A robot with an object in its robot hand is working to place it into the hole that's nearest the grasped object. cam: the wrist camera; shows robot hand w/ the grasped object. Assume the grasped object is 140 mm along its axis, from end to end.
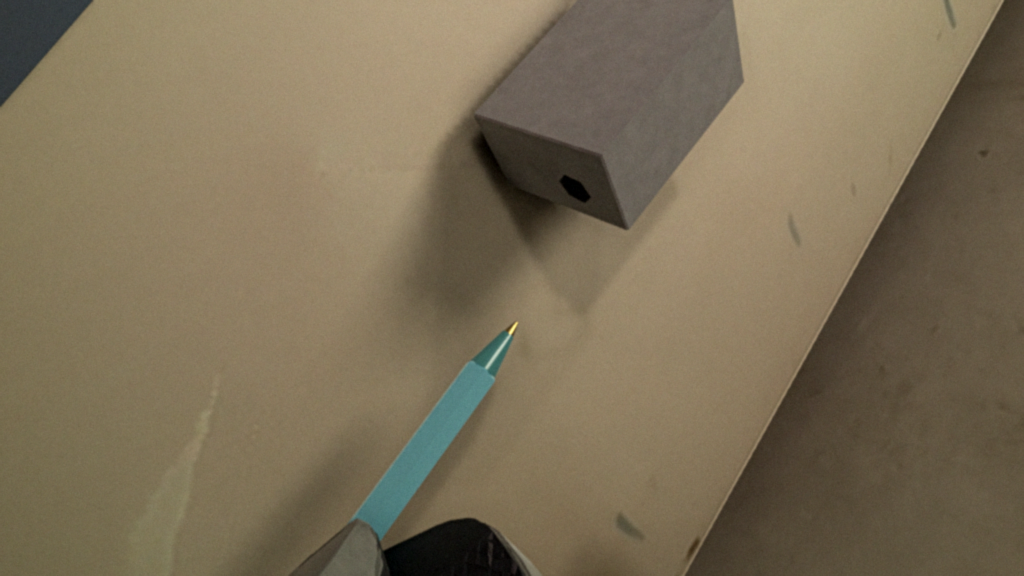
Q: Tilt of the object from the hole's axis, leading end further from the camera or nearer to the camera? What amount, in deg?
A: further, 4.0°

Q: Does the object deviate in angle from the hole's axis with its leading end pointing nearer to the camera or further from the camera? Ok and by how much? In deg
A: further, 4.0°

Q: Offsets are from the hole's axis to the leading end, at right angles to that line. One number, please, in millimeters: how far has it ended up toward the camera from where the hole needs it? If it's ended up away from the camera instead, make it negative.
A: -4 mm

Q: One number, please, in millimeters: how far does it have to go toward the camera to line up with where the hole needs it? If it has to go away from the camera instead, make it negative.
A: +4 mm

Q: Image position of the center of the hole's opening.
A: [574, 189]

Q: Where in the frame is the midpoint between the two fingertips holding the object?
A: [345, 539]

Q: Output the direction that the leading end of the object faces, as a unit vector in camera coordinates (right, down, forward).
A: [0.56, -0.75, 0.34]

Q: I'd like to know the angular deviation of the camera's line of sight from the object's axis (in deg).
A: 72.0°

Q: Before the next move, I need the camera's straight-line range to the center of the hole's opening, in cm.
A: 17.1 cm

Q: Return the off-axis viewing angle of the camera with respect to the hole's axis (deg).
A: 65.0°

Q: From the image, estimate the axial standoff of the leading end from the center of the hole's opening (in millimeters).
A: 32 mm

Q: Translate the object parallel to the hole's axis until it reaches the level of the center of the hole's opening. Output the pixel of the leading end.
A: [599, 218]
